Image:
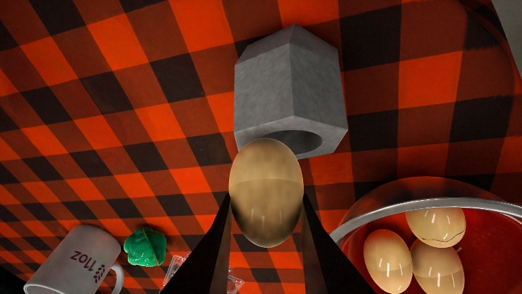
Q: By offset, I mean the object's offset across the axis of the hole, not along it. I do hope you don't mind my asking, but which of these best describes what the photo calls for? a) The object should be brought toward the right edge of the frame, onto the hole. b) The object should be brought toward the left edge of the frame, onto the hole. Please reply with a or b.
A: a
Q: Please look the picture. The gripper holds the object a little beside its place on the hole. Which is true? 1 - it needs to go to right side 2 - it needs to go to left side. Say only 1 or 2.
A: 1
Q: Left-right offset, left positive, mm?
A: 15.6 mm
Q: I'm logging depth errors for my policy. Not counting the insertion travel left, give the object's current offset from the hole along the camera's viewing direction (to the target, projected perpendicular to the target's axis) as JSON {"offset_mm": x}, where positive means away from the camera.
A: {"offset_mm": -12.8}
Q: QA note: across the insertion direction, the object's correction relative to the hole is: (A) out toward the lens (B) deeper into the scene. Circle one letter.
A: B
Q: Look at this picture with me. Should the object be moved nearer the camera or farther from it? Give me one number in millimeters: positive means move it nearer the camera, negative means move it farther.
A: -12.8 mm
